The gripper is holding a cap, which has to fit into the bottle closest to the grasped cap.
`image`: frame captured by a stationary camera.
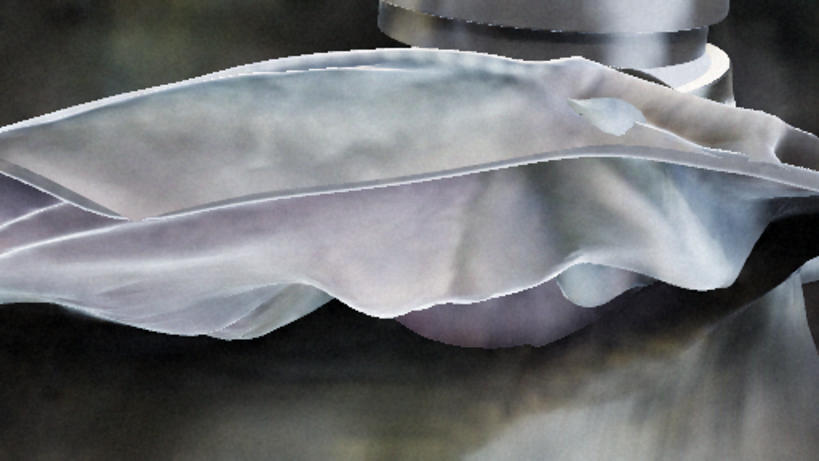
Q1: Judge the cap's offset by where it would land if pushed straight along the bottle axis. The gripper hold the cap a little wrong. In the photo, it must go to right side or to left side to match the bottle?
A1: Right side
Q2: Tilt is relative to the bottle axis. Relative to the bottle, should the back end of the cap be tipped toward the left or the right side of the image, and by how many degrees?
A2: Toward the left side, 7.4 degrees
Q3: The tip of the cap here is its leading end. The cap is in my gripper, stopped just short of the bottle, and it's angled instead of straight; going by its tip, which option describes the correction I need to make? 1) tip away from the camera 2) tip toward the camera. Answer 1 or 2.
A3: 1
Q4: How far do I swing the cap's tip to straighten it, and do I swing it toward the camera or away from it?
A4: 1.9°, away from the camera
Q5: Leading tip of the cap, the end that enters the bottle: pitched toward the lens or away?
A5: Toward the lens
